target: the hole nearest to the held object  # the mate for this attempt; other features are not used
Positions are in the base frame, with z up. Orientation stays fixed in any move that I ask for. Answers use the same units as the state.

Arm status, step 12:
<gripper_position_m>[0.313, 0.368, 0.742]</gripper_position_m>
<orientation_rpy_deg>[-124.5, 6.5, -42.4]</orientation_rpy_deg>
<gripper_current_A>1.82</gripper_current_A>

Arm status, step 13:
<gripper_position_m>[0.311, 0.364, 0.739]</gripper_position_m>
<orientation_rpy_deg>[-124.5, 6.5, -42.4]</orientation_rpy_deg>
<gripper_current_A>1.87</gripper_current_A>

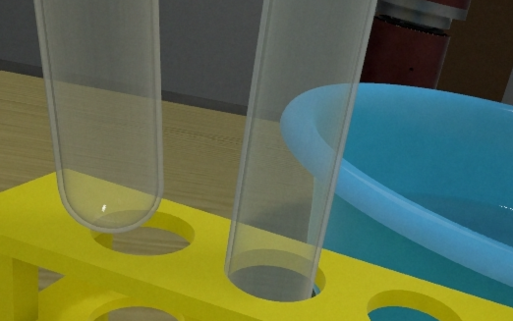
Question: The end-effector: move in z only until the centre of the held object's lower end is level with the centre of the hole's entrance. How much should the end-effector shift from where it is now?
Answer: [0.000, 0.000, -0.002]
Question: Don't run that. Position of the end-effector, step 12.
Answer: [0.313, 0.368, 0.742]
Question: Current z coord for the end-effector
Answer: 0.739
